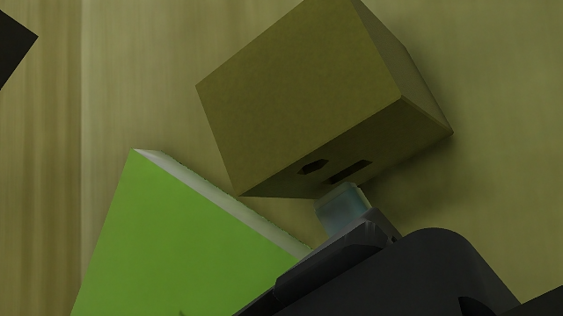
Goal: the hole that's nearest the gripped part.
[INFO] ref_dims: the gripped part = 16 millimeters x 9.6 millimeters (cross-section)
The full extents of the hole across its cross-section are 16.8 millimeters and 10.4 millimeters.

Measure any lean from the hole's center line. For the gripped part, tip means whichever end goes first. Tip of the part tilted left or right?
Left

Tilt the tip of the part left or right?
Right

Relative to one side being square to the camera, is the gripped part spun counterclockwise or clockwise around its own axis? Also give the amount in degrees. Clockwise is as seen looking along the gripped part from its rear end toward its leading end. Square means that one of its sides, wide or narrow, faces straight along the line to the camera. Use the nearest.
Counterclockwise, 14°

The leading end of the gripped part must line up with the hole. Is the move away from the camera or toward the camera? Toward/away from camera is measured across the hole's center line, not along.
Toward

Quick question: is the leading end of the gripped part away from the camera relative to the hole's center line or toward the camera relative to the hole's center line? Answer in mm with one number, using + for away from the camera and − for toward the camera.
4.3

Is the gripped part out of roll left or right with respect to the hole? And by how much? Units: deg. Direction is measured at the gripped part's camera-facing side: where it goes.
Right, 6°

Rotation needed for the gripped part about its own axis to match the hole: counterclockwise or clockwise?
Counterclockwise

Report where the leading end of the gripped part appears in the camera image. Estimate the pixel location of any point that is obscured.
[332, 192]

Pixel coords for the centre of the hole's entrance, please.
[346, 172]

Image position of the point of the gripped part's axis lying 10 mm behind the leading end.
[348, 217]

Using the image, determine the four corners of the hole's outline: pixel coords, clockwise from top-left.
[319, 183], [362, 159], [373, 162], [332, 184]

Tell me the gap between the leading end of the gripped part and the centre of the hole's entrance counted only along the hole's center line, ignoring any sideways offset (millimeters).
3.4 mm

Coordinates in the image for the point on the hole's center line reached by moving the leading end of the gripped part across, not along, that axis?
[350, 181]

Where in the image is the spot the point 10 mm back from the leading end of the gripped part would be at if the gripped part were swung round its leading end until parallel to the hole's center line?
[345, 219]

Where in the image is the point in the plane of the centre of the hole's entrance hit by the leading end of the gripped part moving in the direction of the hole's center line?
[328, 183]
